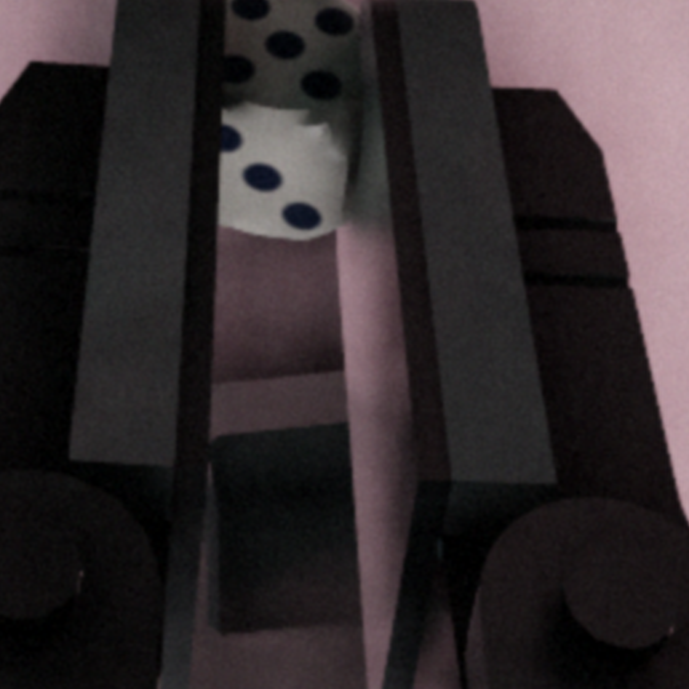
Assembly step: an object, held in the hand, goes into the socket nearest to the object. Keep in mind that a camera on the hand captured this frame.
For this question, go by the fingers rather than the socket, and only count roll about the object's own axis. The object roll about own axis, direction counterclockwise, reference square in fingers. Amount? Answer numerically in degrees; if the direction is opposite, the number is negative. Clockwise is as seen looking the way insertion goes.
-10

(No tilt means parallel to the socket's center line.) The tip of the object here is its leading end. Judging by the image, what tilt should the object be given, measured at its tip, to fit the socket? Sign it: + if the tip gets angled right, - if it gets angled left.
11°

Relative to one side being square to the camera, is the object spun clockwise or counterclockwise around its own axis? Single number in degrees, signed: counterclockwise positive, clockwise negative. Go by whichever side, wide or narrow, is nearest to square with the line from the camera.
-5

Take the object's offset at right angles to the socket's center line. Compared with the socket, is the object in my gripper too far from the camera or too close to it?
It's too far from the camera.

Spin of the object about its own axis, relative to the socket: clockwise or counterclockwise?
clockwise

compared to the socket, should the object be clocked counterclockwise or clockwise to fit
counterclockwise

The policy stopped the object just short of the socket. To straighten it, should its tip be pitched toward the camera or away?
Its tip should be pitched toward the camera.

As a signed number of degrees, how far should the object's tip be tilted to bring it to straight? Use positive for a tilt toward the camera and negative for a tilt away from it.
+5°

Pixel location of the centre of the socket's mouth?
(321, 520)

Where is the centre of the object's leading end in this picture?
(271, 171)

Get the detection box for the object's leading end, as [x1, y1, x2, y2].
[166, 92, 370, 257]

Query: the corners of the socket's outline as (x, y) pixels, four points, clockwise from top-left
(205, 436), (425, 414), (449, 612), (207, 636)

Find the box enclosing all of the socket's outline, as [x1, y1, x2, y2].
[205, 414, 449, 636]

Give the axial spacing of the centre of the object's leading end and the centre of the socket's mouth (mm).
33.1 mm

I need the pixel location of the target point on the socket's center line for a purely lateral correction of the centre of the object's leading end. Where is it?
(265, 191)

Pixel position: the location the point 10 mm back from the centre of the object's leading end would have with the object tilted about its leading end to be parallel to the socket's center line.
(252, 56)

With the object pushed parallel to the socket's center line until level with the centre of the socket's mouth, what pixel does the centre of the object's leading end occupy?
(326, 498)
